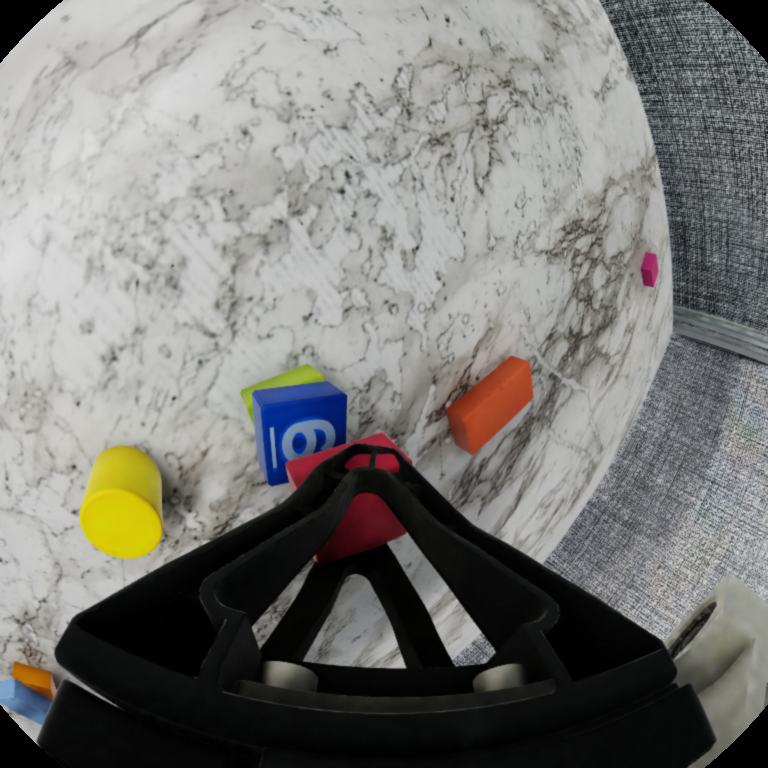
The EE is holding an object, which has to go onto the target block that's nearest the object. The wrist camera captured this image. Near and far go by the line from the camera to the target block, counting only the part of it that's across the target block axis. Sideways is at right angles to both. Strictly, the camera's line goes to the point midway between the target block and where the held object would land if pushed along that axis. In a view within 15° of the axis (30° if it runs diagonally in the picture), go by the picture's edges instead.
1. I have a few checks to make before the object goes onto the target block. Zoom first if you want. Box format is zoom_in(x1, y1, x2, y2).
zoom_in(190, 330, 440, 580)
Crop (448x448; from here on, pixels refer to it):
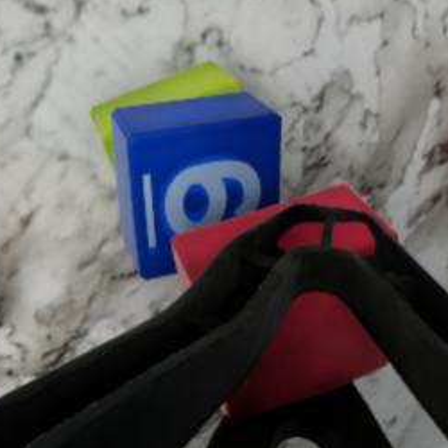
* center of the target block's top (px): (210, 200)
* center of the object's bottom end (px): (268, 279)
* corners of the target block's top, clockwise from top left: (126, 136), (284, 113), (281, 251), (141, 284)
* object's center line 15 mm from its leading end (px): (310, 340)
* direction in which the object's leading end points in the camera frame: [-0.50, -0.39, 0.77]
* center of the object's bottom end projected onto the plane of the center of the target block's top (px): (222, 222)

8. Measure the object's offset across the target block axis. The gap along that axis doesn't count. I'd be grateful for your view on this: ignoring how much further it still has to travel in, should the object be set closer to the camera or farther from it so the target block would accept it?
closer

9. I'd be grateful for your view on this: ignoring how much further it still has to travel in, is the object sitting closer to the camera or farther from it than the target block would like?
farther

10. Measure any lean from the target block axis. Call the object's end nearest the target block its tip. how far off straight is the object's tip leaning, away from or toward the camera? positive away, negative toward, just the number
-4°

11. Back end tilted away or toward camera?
away

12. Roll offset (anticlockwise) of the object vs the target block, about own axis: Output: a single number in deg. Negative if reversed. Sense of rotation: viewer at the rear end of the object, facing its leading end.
7

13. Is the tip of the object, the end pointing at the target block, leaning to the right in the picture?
Yes
